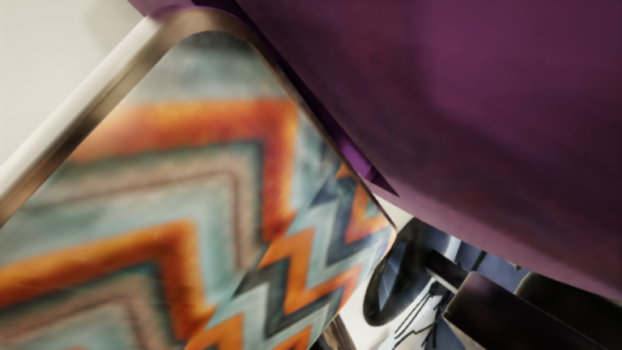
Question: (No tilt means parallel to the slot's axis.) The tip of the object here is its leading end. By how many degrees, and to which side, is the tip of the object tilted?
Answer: 6° to the right
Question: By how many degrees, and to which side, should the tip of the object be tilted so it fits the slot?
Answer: 6° to the left
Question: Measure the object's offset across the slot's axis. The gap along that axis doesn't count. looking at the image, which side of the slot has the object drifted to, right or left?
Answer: right
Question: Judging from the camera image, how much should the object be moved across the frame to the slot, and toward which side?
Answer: 7 mm toward the left
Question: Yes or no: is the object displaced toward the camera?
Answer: Yes
